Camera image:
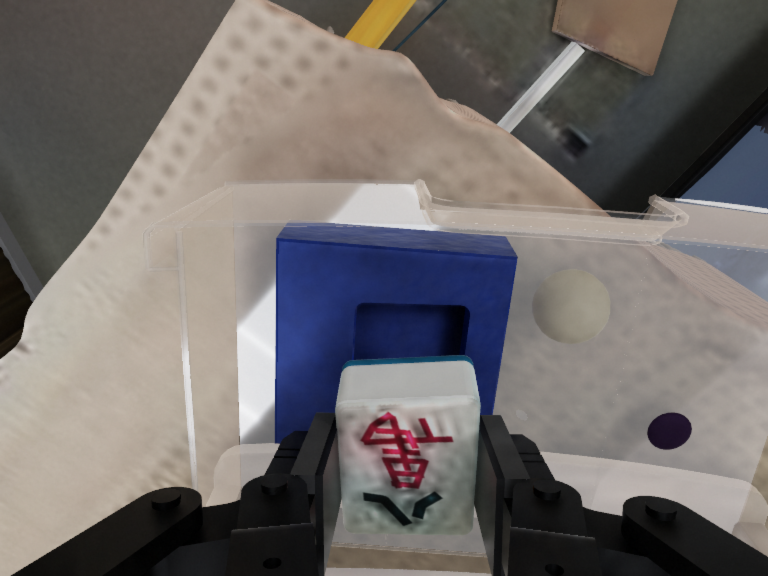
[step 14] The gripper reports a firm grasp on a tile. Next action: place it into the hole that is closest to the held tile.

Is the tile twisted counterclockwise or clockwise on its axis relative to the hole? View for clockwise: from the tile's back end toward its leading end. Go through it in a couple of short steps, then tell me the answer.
Across its leading end, its midline runs from x=345, y=421 to x=469, y=422
Matched to the hole, that would run from x=345, y=417 to x=469, y=426
So it's rolled about 5° counterclockwise
Answer: Counterclockwise

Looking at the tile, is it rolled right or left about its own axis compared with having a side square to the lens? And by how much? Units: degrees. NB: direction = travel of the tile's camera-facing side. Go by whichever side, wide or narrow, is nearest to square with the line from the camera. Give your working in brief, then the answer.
Across its leading end, its midline runs from x=345, y=421 to x=469, y=422
Square to the camera, that would run from x=345, y=421 to x=469, y=422
So it's rolled about 0°
Answer: 0 deg

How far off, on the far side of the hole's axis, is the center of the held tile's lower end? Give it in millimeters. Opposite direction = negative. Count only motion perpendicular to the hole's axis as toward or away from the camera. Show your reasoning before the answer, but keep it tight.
Leading end at x=407, y=422, hole at x=406, y=368
Gap along the axis ≈ 26.2 mm
Pushed straight in, it lands at x=407, y=374
Its miss has a component of 6.2 px away from the camera
Scale that way ≈ 2.83 px/mm
Offset = 6.2 / 2.83 = 2.2 mm
Answer: 2.2

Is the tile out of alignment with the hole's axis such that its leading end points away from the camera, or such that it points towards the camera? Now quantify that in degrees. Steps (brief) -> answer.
If it were straight, the tile would be seen about 33° from end-on
It's seen about 39° from end-on
Its back end leans 39 - 33 = 6° away from the camera, so its leading end points towards the camera
Answer: Towards, 6 deg

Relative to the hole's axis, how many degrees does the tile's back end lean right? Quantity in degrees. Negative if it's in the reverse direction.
0

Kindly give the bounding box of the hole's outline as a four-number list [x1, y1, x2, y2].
[347, 297, 471, 434]

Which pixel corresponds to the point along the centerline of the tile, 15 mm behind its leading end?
x=407, y=460

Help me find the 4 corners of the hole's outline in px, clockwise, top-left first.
x=355, y=297, x=471, y=306, x=454, y=434, x=347, y=426

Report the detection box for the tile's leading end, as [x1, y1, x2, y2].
[341, 353, 473, 483]

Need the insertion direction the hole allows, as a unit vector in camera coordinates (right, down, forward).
[0.03, -0.35, 0.94]

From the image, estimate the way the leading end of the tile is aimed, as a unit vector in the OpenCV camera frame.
[0.03, -0.45, 0.89]
